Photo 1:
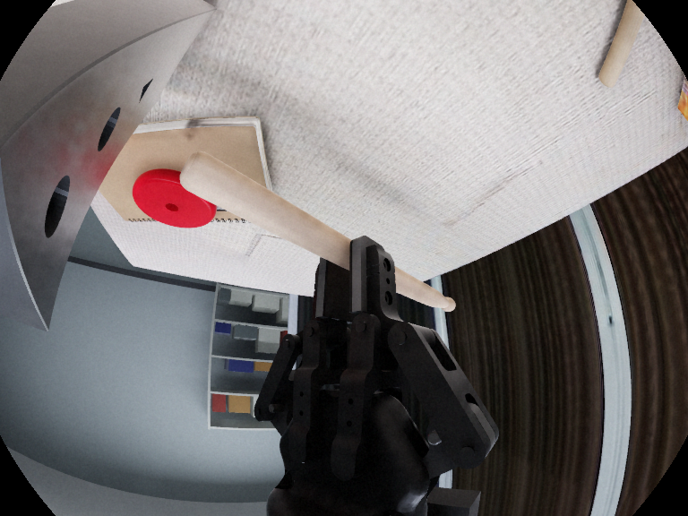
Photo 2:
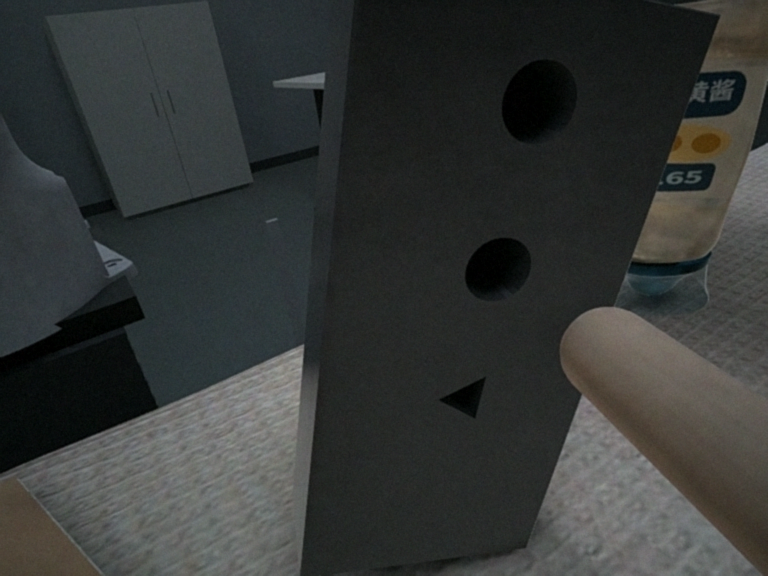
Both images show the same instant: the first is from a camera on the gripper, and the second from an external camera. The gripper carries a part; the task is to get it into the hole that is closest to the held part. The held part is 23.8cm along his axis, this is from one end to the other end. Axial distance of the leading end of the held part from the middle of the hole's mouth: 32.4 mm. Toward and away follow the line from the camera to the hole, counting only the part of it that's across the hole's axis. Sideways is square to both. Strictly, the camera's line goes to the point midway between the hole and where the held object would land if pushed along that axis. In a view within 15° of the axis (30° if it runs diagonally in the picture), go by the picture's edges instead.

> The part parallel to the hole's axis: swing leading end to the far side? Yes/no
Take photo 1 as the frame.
No
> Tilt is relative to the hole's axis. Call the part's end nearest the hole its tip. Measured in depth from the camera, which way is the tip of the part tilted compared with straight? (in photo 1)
Away from the camera
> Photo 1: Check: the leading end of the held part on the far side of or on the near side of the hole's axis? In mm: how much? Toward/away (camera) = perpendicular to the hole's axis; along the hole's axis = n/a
2.0 mm to the near side
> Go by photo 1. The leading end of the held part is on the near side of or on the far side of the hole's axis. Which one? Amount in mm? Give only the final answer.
2.0 mm to the near side
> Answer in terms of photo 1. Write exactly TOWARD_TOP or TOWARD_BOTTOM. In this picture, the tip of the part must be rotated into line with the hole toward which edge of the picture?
TOWARD_BOTTOM
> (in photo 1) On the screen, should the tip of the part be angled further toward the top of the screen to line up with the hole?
No
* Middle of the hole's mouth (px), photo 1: x=108, y=129
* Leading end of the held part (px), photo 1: x=185, y=165
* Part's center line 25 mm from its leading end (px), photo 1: x=241, y=194
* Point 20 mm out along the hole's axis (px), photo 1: x=155, y=150
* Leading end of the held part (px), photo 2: x=588, y=337
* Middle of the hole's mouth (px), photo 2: x=498, y=270
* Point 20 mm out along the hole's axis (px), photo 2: x=543, y=311
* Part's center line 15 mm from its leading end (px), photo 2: x=650, y=386
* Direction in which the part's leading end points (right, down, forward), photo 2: [-0.23, -0.38, 0.89]
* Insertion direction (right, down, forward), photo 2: [-0.23, -0.43, 0.87]
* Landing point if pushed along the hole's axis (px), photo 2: x=504, y=263
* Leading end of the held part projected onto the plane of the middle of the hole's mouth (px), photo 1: x=107, y=129
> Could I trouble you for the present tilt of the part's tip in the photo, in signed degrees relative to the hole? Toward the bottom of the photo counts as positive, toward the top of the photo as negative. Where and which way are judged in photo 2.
+2°
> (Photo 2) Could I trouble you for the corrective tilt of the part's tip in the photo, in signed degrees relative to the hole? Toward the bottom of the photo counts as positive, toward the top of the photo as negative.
-2°
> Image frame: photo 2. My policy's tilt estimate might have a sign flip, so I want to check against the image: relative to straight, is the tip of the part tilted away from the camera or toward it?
The tip is tilted away from the camera.
